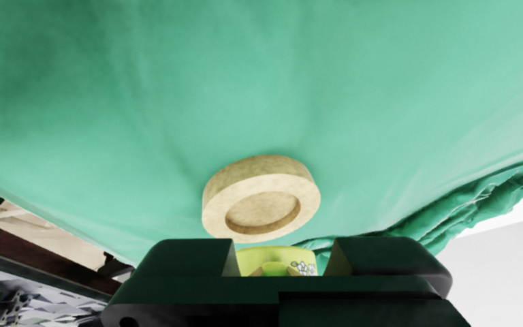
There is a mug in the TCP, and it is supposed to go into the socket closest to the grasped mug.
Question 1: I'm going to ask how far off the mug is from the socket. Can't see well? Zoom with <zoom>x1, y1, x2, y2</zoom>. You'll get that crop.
<zoom>190, 140, 360, 310</zoom>
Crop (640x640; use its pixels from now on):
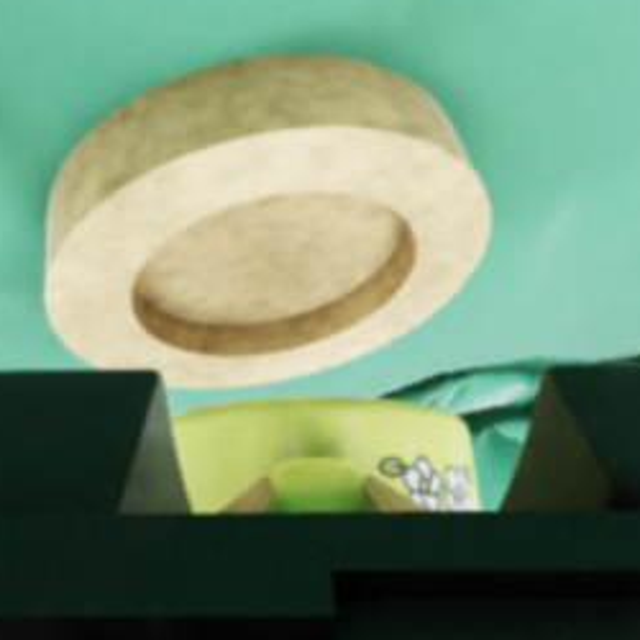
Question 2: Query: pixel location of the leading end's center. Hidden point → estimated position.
[310, 426]
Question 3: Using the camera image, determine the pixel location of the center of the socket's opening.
[277, 284]
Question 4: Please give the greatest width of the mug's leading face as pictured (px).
305
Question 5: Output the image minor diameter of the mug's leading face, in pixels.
55
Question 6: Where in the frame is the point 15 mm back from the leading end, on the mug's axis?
[312, 489]
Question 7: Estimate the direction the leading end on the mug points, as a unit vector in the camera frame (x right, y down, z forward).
[0.00, -0.83, 0.56]
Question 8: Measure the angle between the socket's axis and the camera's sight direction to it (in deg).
60
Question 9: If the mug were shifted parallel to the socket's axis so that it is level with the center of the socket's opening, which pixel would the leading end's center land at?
[279, 291]
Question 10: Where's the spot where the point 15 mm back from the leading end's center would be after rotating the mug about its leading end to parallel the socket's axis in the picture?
[324, 485]
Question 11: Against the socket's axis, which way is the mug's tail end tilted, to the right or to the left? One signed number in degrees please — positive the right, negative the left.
-12
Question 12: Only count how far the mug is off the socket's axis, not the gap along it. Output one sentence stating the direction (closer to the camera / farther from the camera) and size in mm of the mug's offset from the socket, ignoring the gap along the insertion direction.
The mug is 4.4 mm farther from the camera.
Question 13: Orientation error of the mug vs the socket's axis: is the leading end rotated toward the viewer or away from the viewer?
Toward
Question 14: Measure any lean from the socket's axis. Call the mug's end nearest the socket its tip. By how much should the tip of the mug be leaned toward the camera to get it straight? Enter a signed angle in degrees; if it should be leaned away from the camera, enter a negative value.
-11°
